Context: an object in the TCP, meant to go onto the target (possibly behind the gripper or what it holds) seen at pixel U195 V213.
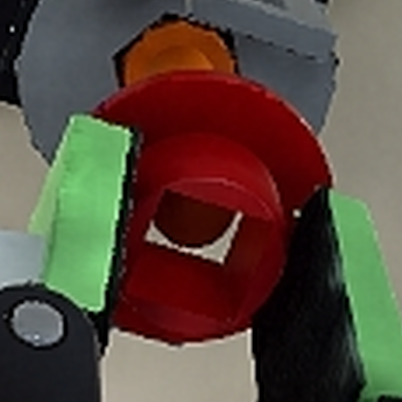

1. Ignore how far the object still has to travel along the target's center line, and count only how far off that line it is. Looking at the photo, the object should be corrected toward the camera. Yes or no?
No
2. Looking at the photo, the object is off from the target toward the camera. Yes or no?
Yes
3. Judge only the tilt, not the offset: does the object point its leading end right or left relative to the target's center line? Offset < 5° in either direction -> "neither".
neither
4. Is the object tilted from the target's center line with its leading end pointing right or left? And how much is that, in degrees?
0°
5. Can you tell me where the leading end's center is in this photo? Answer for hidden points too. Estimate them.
(192, 201)
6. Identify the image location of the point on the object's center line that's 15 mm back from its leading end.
(199, 253)
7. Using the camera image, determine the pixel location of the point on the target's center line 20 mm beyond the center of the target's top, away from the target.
(204, 288)
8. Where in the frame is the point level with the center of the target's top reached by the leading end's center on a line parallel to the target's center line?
(192, 200)
